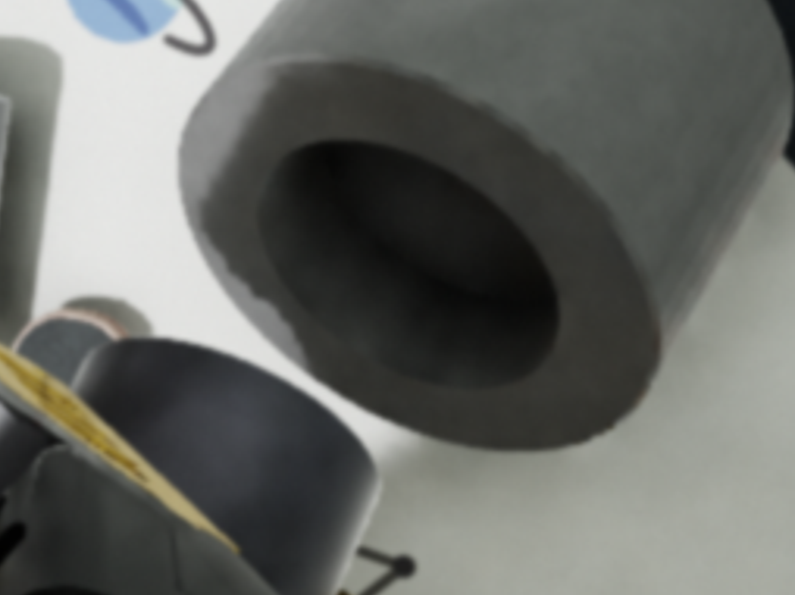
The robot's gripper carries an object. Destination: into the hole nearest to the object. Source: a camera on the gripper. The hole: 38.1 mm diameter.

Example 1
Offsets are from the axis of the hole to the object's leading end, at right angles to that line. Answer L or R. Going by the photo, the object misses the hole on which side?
L
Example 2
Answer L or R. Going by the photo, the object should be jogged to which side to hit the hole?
R
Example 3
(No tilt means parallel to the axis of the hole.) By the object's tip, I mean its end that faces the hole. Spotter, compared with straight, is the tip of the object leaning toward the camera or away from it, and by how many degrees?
Toward the camera, 5°
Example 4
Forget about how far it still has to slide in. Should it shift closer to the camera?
No
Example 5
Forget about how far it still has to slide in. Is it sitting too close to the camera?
Yes
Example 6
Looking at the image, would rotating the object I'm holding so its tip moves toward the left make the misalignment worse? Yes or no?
Yes
